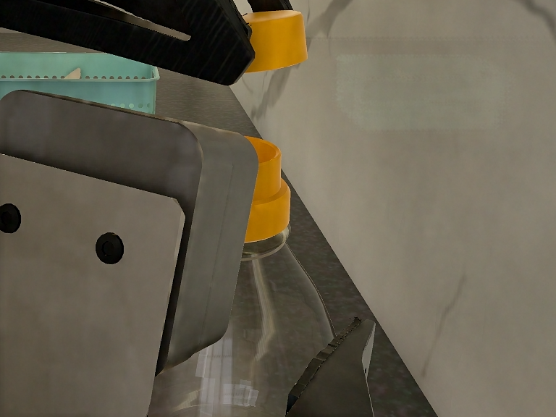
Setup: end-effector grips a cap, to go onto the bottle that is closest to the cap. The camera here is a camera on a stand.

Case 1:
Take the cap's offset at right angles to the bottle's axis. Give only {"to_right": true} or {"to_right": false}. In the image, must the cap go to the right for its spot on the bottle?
{"to_right": false}
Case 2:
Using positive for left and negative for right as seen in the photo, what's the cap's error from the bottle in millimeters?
-4.6 mm
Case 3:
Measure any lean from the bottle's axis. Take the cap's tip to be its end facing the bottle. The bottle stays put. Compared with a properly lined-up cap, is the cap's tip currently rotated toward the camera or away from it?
The tip is rotated 4° toward the camera.
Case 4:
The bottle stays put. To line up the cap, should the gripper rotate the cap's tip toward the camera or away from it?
Rotate the tip 4° away from the camera.
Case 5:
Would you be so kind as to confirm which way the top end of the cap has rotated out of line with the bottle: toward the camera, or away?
Away
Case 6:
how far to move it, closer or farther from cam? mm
closer, 15.3 mm
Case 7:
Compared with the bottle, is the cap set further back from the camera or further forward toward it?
Further back
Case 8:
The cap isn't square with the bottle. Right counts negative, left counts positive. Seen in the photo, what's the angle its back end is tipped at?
10°
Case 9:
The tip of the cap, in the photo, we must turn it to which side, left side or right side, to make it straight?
left
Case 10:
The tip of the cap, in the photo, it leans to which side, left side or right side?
right
